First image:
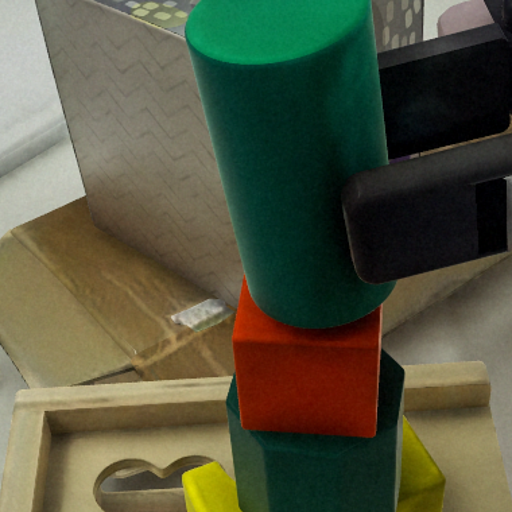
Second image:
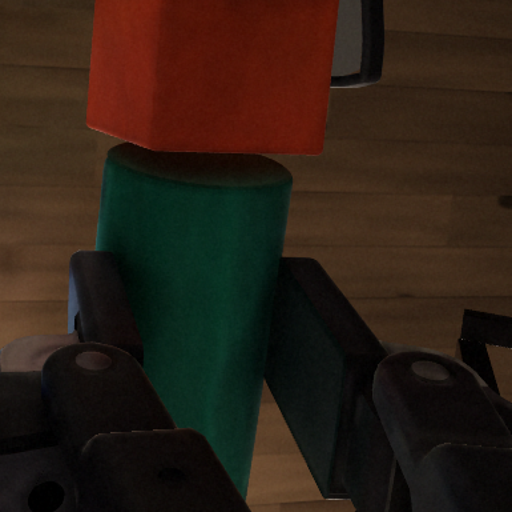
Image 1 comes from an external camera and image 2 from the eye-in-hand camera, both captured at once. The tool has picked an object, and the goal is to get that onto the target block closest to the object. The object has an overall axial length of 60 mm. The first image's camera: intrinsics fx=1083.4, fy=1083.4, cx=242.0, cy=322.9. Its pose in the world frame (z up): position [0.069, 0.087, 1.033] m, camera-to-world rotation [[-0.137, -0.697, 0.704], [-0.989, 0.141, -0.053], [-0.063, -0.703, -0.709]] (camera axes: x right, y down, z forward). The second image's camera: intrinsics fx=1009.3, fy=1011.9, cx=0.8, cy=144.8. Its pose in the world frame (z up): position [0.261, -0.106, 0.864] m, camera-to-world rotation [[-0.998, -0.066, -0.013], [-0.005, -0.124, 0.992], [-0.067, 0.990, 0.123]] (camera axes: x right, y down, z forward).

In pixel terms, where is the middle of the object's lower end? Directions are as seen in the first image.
(323,275)
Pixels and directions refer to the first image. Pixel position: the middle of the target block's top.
(310,288)
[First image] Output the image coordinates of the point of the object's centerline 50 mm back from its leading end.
(283,63)
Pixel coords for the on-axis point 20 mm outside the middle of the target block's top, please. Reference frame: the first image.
(308,211)
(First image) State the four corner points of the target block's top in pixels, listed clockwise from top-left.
(249,236), (384,241), (379,345), (230,338)
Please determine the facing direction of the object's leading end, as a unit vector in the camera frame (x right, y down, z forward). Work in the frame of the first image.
[0.19, 0.68, 0.71]
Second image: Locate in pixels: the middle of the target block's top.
(197,141)
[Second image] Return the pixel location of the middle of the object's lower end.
(198,160)
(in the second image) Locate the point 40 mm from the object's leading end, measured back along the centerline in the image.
(170,381)
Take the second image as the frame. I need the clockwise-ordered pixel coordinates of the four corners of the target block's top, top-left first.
(83,128), (236,134), (325,157), (148,151)
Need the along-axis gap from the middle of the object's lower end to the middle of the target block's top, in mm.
2.8 mm
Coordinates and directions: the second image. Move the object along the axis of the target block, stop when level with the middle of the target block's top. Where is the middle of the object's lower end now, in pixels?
(199,143)
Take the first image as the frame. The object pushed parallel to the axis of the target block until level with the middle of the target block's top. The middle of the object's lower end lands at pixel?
(324,285)
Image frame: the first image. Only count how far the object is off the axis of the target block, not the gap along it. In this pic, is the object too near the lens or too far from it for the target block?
Too far
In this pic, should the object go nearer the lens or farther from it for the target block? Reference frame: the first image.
Nearer
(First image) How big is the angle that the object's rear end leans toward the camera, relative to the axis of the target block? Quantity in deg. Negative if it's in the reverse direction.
1.1
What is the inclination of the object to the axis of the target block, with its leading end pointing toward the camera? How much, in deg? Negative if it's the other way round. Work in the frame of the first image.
-1.1
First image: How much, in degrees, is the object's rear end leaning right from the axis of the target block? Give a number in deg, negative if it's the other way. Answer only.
-7.2
